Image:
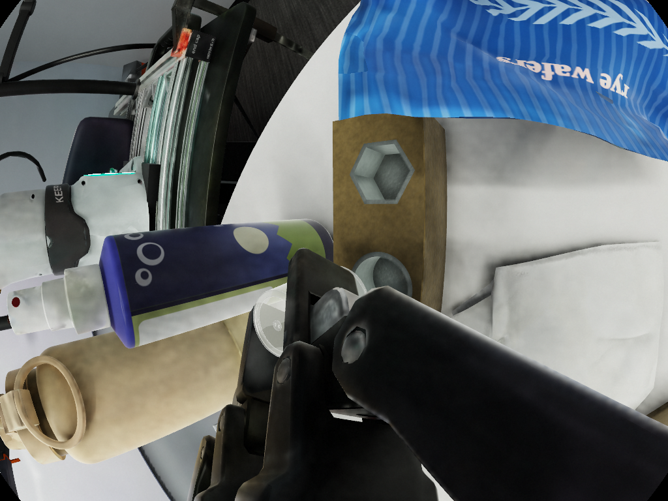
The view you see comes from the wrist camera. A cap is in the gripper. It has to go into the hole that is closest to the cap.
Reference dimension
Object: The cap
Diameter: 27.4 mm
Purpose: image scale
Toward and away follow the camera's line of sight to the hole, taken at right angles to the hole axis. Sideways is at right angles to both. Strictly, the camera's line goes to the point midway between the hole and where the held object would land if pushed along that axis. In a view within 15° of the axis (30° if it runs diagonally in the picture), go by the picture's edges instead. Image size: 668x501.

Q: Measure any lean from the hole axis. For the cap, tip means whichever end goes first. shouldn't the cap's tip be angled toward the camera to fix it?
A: yes

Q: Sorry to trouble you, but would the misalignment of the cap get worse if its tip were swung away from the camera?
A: Yes

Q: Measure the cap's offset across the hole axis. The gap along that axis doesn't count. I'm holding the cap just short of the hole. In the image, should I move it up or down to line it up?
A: down

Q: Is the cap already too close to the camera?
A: No

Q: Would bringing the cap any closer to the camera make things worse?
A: No

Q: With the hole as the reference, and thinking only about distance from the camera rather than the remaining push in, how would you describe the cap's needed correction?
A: Closer to the camera
